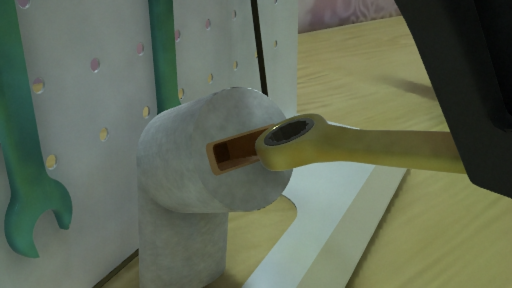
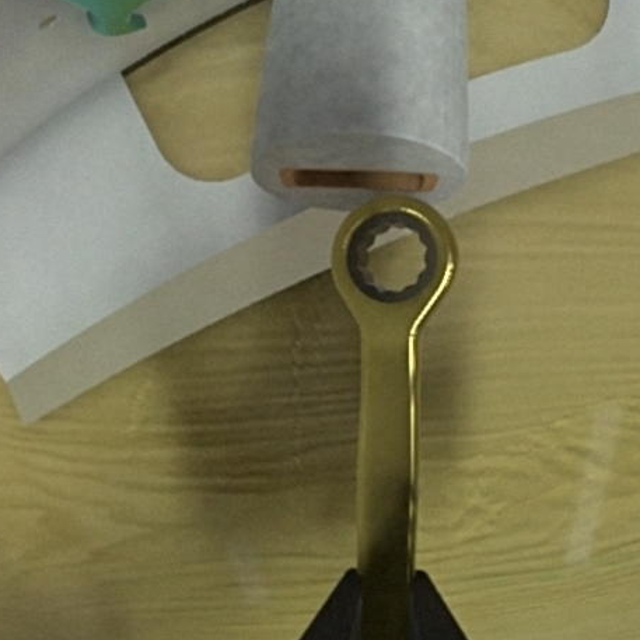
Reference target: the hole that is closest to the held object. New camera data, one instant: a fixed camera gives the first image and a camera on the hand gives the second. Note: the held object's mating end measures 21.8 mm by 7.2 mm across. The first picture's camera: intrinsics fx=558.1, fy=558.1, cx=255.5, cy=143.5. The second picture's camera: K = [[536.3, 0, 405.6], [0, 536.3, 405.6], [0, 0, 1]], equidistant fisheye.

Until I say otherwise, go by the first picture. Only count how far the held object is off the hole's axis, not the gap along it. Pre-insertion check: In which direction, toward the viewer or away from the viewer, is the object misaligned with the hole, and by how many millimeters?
Away from the viewer, 6.8 mm
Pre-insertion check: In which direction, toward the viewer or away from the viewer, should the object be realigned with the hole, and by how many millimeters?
Toward the viewer, 6.8 mm
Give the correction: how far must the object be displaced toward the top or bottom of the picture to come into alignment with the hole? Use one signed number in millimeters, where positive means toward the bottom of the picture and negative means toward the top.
+1.3 mm
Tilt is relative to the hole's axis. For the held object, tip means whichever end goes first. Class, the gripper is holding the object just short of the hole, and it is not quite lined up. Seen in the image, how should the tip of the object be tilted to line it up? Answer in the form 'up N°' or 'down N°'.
down 9°
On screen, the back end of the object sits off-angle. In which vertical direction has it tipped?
Down
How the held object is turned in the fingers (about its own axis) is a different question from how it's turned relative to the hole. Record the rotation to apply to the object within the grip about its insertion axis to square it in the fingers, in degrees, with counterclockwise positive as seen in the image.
-13°
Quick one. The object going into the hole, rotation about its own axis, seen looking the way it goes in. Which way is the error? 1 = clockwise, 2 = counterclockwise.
2
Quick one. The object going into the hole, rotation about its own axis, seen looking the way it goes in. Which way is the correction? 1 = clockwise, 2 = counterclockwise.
1
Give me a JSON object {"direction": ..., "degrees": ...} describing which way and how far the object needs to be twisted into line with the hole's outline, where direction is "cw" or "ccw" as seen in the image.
{"direction": "cw", "degrees": 17}
